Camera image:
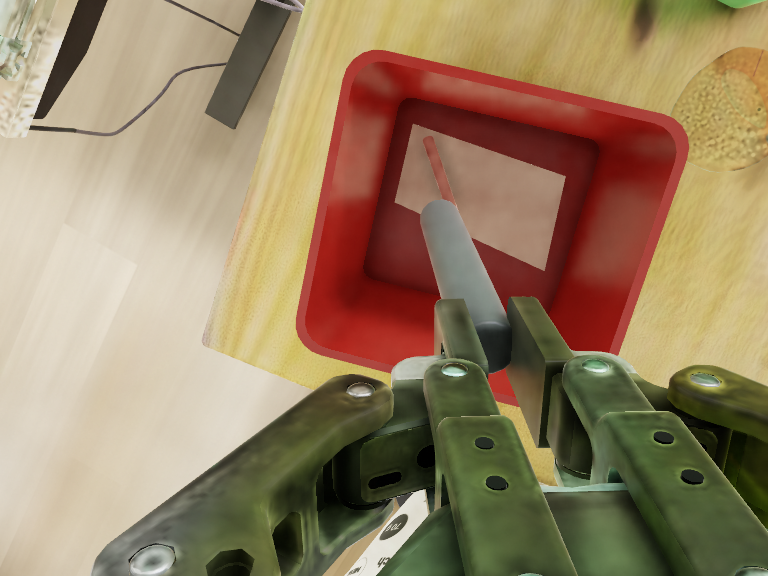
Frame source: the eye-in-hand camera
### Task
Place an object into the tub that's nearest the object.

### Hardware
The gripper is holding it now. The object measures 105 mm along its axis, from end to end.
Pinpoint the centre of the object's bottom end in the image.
[439, 217]

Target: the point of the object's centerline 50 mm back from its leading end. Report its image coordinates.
[457, 265]

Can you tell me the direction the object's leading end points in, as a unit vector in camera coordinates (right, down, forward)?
[-0.04, -0.42, 0.91]

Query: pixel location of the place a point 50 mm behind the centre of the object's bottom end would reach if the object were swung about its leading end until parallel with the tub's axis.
[434, 240]

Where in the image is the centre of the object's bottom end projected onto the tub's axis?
[477, 246]

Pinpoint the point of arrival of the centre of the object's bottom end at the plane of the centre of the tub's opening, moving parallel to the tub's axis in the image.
[439, 215]

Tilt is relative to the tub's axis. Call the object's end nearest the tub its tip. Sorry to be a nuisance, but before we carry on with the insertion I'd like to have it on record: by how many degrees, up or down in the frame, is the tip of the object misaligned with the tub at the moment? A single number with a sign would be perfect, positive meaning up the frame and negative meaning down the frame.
+9.9°

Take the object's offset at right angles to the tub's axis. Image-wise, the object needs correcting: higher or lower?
Lower

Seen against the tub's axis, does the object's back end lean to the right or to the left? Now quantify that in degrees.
Right, 8.7°

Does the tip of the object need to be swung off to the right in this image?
Yes.
